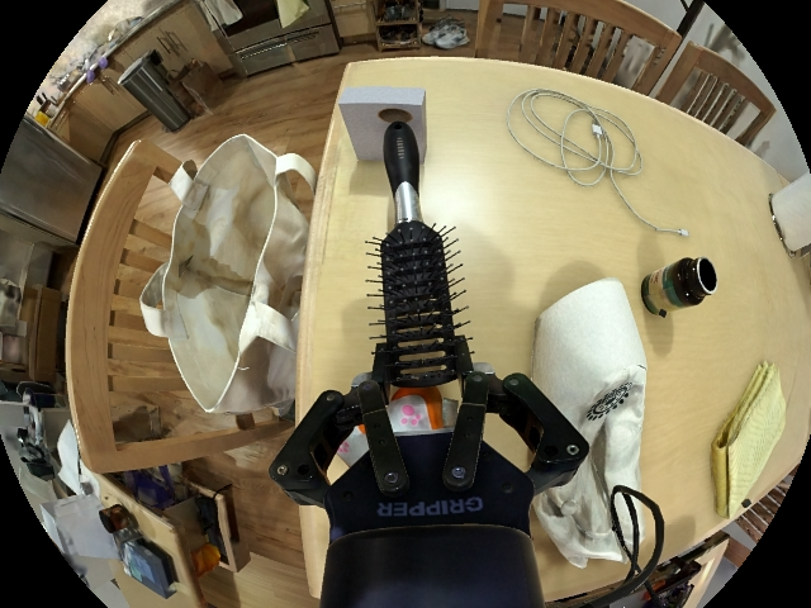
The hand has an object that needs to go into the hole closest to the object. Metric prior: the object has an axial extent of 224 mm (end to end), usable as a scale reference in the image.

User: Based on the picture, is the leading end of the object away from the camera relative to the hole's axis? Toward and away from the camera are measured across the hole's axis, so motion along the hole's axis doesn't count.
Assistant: Yes

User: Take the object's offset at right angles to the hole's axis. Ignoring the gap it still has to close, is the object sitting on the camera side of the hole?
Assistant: No
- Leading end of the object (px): (397, 122)
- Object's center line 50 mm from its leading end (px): (402, 162)
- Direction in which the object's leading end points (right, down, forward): [-0.11, -0.98, 0.19]
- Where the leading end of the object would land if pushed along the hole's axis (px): (398, 119)

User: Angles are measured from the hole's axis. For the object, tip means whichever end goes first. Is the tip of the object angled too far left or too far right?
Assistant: Too far left

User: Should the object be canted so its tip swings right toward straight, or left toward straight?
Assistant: Right

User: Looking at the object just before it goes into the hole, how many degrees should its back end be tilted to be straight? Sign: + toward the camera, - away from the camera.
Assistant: -5°

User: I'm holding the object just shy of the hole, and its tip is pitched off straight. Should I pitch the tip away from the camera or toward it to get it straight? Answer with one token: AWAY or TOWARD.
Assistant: TOWARD
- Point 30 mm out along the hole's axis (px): (388, 138)
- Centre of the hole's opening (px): (394, 115)
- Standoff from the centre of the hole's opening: 3.8 mm
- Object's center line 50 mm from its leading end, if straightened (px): (386, 162)
